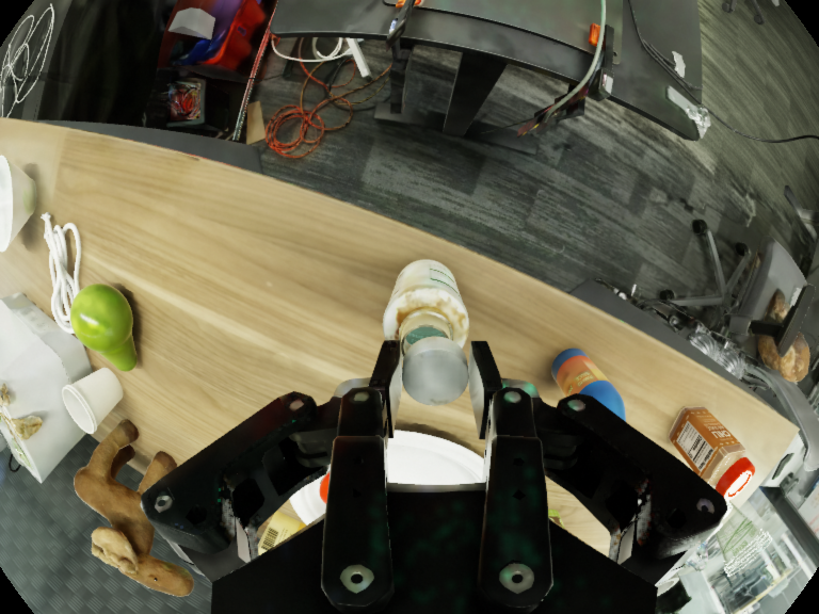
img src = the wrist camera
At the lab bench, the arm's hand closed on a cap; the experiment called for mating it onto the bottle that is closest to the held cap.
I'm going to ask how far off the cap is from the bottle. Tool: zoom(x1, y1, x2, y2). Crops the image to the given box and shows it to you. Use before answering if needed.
zoom(390, 280, 520, 410)
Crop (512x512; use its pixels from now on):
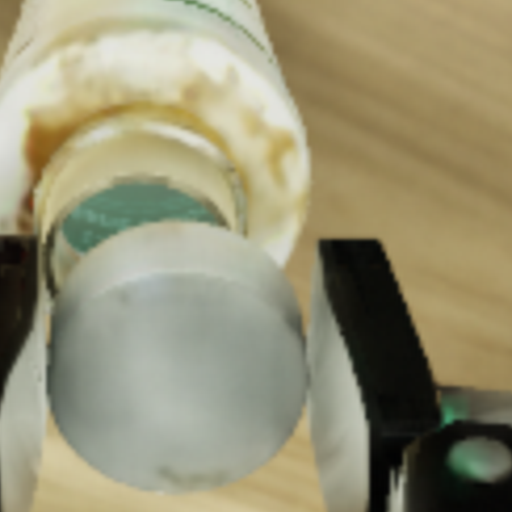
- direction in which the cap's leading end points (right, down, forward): [0.05, -0.32, 0.94]
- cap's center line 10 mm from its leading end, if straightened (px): (177, 382)
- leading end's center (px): (176, 334)
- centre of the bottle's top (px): (140, 264)
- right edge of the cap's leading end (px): (302, 332)
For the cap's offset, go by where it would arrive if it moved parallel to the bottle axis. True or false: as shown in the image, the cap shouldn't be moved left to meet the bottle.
False
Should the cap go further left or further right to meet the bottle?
left
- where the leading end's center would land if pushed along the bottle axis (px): (175, 312)
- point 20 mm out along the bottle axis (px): (138, 356)
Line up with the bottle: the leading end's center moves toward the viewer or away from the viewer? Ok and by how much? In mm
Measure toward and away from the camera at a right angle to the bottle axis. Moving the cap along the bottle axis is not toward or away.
6.0 mm toward
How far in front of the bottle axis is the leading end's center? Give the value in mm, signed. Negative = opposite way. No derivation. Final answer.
-6.0
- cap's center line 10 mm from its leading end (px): (178, 382)
